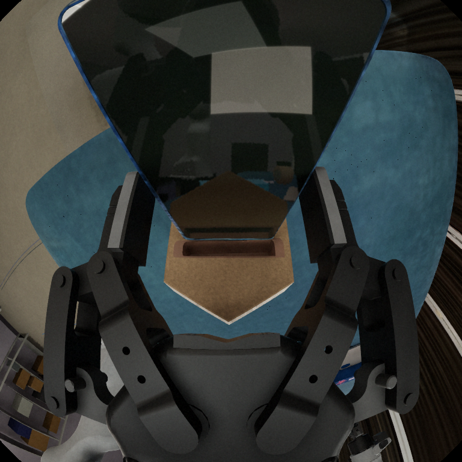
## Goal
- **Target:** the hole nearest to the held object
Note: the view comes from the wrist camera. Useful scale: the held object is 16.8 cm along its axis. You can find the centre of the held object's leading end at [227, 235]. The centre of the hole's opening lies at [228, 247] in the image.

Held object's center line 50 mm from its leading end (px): [226, 209]
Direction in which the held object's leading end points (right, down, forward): [0.00, 0.33, 0.94]
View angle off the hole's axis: 24 deg
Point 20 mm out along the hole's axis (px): [228, 236]
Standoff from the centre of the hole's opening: 6.2 mm
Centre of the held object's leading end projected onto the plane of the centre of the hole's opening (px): [228, 239]
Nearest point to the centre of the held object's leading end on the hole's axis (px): [228, 244]
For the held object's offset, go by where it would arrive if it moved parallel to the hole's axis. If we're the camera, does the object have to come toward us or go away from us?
toward us
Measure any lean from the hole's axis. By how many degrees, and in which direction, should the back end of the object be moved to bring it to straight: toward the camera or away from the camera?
9°, away from the camera
